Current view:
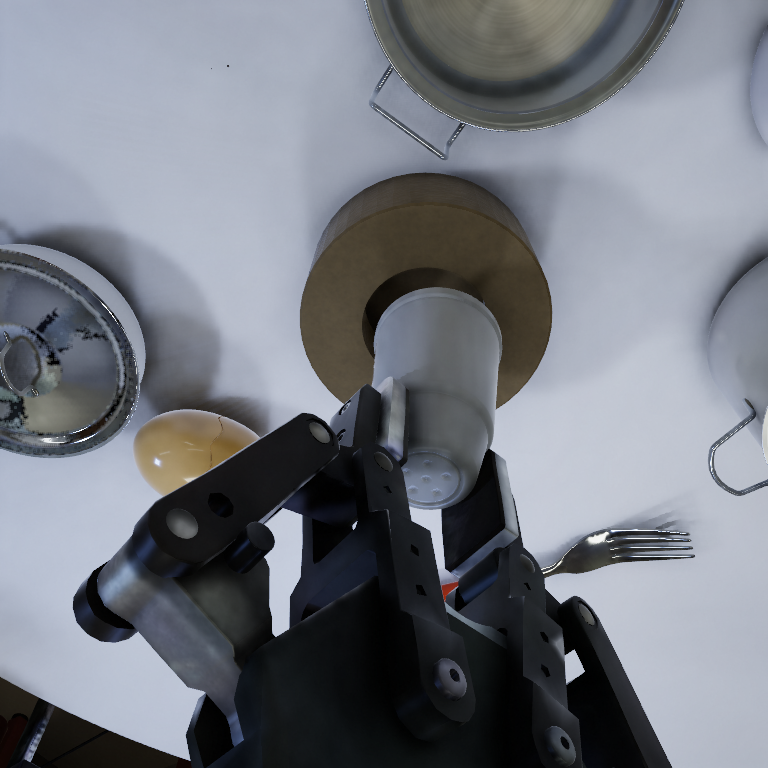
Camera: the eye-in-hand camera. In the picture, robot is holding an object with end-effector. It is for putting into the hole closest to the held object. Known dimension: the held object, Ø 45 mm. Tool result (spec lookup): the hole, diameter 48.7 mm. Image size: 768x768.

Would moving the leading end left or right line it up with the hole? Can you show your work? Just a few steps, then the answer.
Leading end at (437, 341), hole at (425, 327)
Gap along the axis ≈ 19.8 mm
Pushed straight in, it lands at (435, 317)
Its miss has a component of 11.1 px right
Scale that way ≈ 2.62 px/mm
Offset = 11.1 / 2.62 = 4.2 mm
=> left

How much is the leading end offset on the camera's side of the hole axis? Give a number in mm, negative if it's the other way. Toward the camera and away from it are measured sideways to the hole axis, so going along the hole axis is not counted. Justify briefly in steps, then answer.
Leading end at (437, 341), hole at (425, 327)
Gap along the axis ≈ 19.8 mm
Pushed straight in, it lands at (435, 317)
Its miss has a component of 8.8 px towards the camera
Scale that way ≈ 2.36 px/mm
Offset = 8.8 / 2.36 = 3.7 mm
=> 3.7

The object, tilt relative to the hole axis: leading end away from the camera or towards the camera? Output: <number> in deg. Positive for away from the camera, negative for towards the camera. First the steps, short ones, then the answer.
If it were straight, the object would be seen about 28° from end-on
It's seen about 33° from end-on
Its back end leans 33 - 28 = 5° away from the camera, so its leading end points towards the camera
=> -5

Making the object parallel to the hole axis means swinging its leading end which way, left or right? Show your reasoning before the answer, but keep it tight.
Leading end at (437, 341)
50 mm back along its center line: (429, 431)
If it were straight, that would be at (445, 419)
The difference has a component of 16.6 px left
At about 3.37 px/mm, that's 16.6 / 3.37 = 4.9 mm
Its back end leans asin(4.9 / 50) = 6° that way, so its leading end points right
=> left
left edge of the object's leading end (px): (375, 343)
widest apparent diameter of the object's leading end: 126 px
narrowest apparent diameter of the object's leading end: 106 px
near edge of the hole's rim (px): (420, 267)
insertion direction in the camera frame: [0.02, -0.51, 0.86]
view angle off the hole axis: 26°
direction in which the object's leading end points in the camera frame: [0.11, -0.59, 0.80]
